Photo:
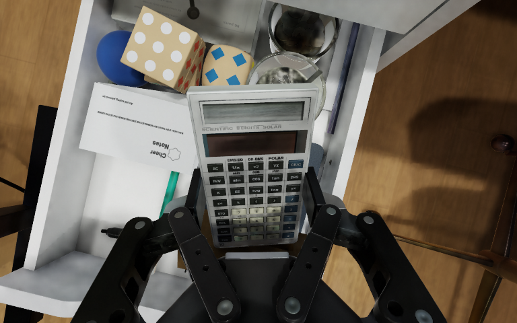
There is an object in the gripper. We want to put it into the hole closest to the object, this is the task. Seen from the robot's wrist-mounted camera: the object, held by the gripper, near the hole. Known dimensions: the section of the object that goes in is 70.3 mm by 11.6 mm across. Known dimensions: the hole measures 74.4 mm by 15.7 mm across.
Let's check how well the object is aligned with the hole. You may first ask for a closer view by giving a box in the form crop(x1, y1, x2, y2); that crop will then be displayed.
crop(130, 10, 440, 320)
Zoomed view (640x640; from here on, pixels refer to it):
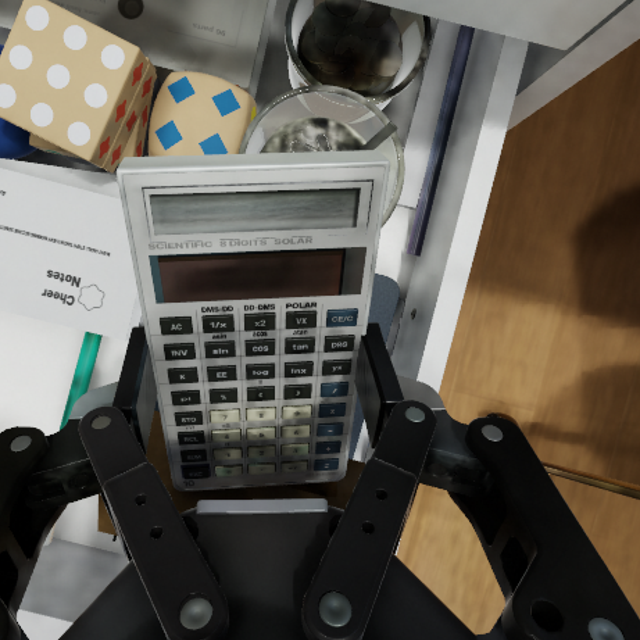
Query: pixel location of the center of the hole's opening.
(255, 464)
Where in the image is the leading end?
(259, 475)
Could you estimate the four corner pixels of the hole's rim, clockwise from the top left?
(179, 430), (337, 469), (336, 499), (169, 457)
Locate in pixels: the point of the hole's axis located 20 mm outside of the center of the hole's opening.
(264, 434)
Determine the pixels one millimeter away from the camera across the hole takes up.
1.8
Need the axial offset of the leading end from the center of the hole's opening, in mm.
7.3
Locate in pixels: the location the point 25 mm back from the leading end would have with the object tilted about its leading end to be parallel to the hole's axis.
(271, 437)
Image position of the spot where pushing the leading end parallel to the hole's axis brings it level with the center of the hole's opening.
(256, 486)
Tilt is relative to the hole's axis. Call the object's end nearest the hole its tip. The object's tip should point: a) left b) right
a
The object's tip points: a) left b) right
b
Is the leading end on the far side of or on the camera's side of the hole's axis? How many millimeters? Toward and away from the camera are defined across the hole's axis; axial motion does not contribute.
10.9 mm to the camera's side
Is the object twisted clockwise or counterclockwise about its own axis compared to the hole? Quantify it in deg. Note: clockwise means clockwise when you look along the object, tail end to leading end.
12 deg counterclockwise
